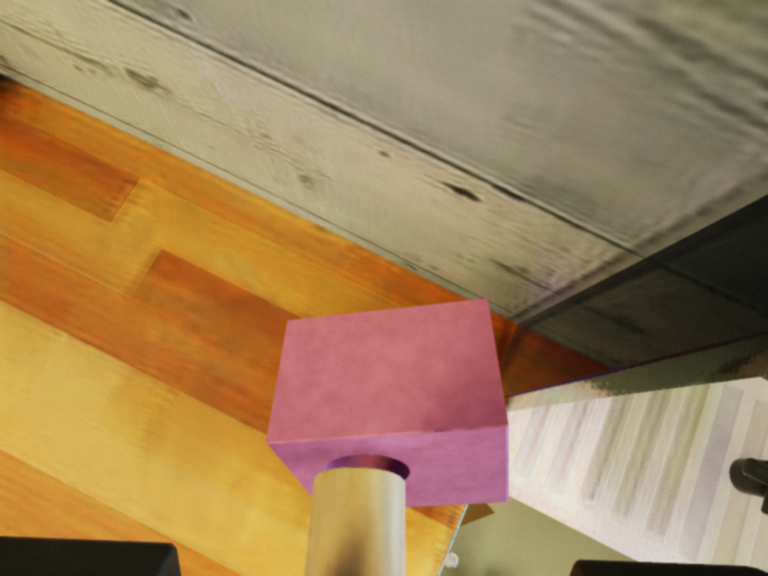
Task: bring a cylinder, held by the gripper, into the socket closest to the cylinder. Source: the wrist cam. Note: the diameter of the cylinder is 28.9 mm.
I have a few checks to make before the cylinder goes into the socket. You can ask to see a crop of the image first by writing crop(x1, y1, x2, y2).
crop(200, 306, 470, 576)
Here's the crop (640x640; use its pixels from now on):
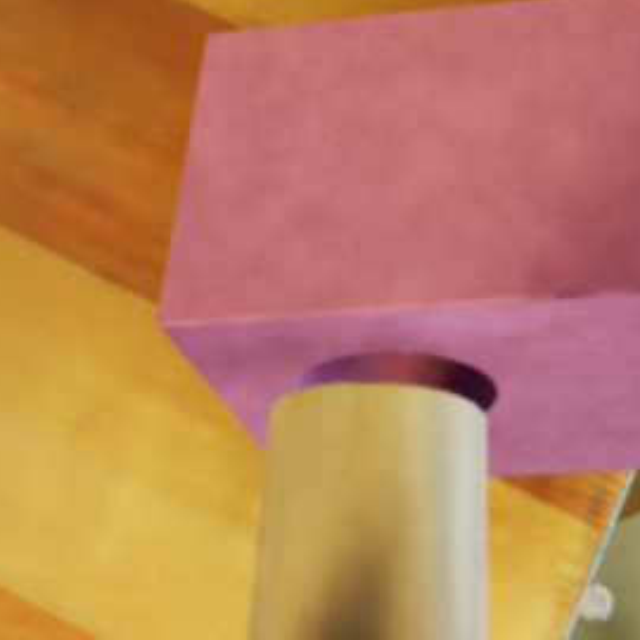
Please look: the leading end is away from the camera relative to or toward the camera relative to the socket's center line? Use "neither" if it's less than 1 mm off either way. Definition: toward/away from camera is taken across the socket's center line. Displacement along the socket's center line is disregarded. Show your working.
Leading end at [378, 412], socket at [396, 393]
Gap along the axis ≈ 9.7 mm
Pushed straight in, it lands at [381, 342]
Its miss has a component of 50.4 px toward the camera
Scale that way ≈ 2.78 px/mm
Offset = 50.4 / 2.78 = 18.1 mm
So: toward
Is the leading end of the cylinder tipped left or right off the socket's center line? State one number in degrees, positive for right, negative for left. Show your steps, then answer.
Leading end at [378, 412]
20 mm back along its center line: [370, 579]
If it were straight, that would be at [371, 576]
The difference has a component of 1.3 px left
At about 8.13 px/mm, that's 1.3 / 8.13 = 0.2 mm
Its back end leans asin(0.2 / 20) = 1° that way, so its leading end points right
So: +1
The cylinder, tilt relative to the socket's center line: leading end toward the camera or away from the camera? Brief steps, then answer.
If it were straight, the cylinder would be seen about 70° from end-on
It's seen about 75° from end-on
Its back end leans 75 - 70 = 5° away from the camera, so its leading end points toward the camera
So: toward
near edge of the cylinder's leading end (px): [379, 379]
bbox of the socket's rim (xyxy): [295, 352, 497, 430]
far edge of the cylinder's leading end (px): [378, 440]
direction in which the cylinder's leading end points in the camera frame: [0.02, -0.80, 0.59]
